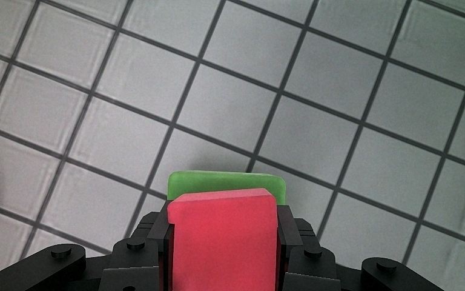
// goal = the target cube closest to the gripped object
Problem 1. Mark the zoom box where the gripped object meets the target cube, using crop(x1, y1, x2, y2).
crop(80, 81, 290, 291)
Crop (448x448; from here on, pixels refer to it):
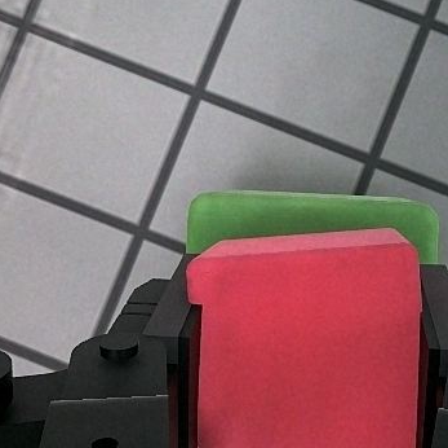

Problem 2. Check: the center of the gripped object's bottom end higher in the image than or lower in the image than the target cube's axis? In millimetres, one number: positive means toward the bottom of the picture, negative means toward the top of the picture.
0.3

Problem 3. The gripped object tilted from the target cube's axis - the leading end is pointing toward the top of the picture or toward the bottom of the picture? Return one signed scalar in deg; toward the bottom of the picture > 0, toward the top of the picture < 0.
-1

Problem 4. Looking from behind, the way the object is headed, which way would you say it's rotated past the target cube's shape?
Counterclockwise.

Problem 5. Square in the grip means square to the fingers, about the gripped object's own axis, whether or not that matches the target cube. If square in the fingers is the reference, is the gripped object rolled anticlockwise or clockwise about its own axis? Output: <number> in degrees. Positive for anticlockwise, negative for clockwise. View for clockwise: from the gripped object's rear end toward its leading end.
7

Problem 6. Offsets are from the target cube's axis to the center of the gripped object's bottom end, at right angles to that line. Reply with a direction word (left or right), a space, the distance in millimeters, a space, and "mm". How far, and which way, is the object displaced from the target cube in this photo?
right 1.1 mm

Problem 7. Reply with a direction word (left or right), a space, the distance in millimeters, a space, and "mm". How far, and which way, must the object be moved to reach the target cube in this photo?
left 1.1 mm
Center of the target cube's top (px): (308, 324)
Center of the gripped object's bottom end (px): (313, 328)
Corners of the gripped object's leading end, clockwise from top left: (214, 240), (398, 226), (412, 416), (228, 430)
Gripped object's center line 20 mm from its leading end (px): (311, 350)
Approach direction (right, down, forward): [0.00, 0.05, 1.00]
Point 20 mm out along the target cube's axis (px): (305, 343)
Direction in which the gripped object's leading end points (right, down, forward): [0.00, 0.03, 1.00]
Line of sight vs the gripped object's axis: 10°

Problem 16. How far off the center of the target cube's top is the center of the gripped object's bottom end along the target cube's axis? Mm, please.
Hard to tell when looking along the axis: roughly 0 to 8 mm. A look from the side would settle it.
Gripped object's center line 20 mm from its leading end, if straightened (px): (312, 348)
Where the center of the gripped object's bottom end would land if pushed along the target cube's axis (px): (313, 325)
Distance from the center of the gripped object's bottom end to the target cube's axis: 1.2 mm
